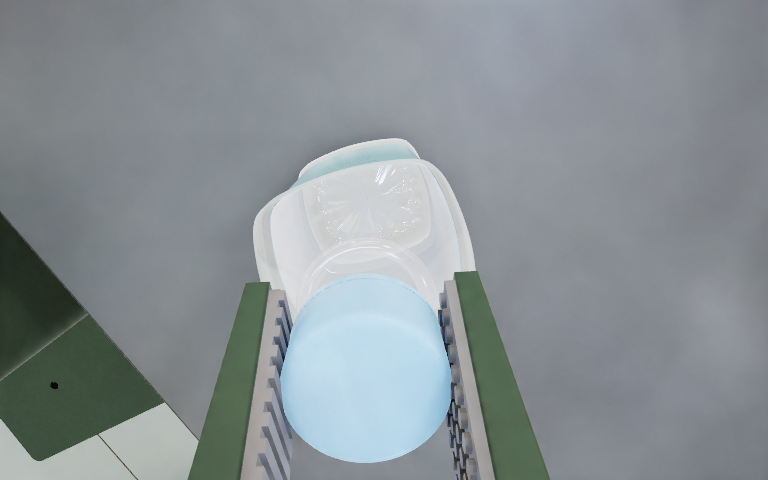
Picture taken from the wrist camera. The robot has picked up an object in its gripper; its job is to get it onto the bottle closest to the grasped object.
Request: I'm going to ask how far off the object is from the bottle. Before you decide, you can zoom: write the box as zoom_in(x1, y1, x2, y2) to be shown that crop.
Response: zoom_in(230, 180, 530, 480)
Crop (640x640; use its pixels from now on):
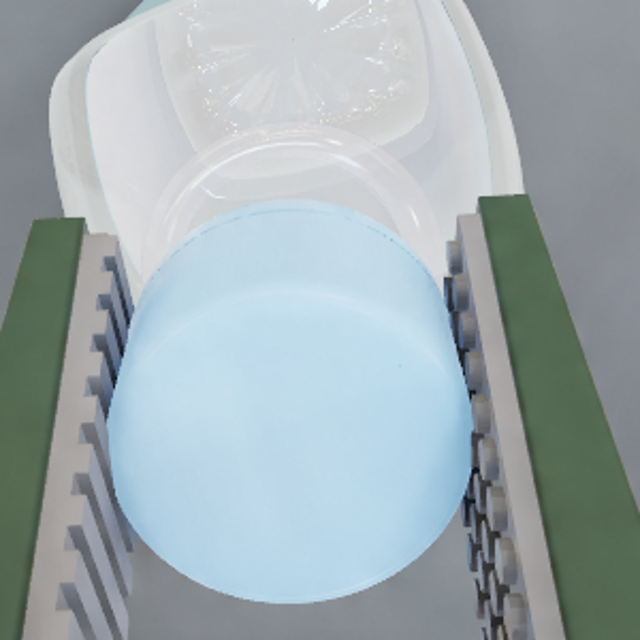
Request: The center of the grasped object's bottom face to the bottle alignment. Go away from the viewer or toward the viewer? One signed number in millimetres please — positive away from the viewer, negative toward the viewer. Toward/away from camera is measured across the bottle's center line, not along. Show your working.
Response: Leading end at (291, 346), bottle at (292, 270)
Gap along the axis ≈ 13.9 mm
Pushed straight on, it lands at (291, 290)
Its miss has a component of 19.4 px away from the viewer
Scale that way ≈ 8.42 px/mm
Offset = 19.4 / 8.42 = 2.3 mm
=> -2.3
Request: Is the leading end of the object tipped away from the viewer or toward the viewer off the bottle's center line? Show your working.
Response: If it were straight, the object would be seen about 26° from end-on
It's seen about 29° from end-on
Its tail end leans 29 - 26 = 3° away from the viewer, so its leading end points toward the viewer
=> toward
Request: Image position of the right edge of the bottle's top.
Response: (445, 270)
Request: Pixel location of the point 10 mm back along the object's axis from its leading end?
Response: (291, 400)
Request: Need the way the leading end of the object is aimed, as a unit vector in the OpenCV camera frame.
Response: [-0.03, -0.30, 0.95]
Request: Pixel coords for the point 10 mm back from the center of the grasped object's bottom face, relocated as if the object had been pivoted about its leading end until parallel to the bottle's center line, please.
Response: (291, 395)
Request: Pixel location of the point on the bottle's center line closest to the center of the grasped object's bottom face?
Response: (292, 324)
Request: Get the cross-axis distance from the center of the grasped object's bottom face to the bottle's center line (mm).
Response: 2.3
